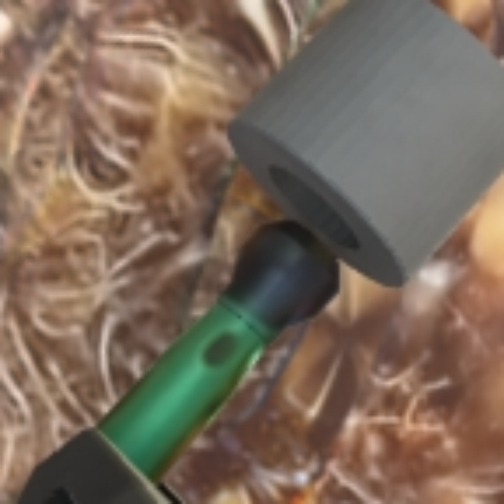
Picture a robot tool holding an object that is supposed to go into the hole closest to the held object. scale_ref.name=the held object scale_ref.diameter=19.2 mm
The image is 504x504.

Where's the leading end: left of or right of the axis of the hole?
right

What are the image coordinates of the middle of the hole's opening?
(313, 208)

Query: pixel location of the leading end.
(312, 243)

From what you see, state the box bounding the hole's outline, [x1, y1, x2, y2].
[267, 164, 359, 250]

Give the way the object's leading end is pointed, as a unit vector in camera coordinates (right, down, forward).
[0.64, -0.71, 0.28]

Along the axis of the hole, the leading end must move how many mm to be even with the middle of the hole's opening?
4.3 mm

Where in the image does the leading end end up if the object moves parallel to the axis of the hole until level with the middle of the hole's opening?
(327, 226)
